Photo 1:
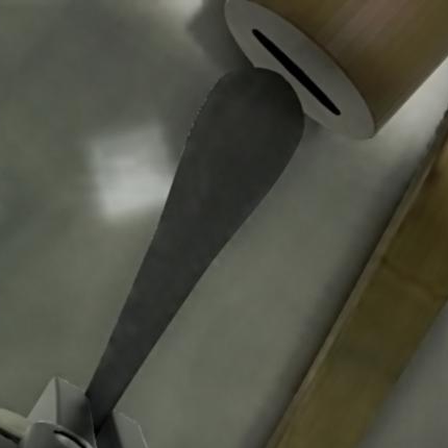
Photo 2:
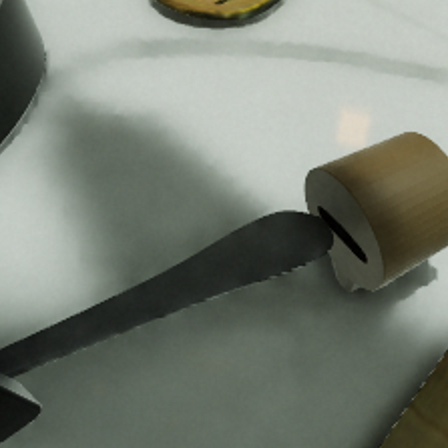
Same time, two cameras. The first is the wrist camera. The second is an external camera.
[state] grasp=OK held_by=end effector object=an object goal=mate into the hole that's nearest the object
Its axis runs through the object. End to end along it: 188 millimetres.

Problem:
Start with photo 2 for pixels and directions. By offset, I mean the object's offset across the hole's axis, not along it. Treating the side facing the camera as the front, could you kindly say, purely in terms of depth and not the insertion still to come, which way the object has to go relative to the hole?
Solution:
Toward the back

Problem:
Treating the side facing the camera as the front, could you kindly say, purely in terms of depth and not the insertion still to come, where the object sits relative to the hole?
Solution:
In front of it

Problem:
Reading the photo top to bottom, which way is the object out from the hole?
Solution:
Toward the top

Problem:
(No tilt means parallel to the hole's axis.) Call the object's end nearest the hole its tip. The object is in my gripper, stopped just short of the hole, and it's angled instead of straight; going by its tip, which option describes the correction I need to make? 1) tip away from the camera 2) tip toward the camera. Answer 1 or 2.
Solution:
2

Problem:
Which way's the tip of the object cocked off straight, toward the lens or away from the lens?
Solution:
Away

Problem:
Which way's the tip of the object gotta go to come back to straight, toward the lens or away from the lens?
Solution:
Toward
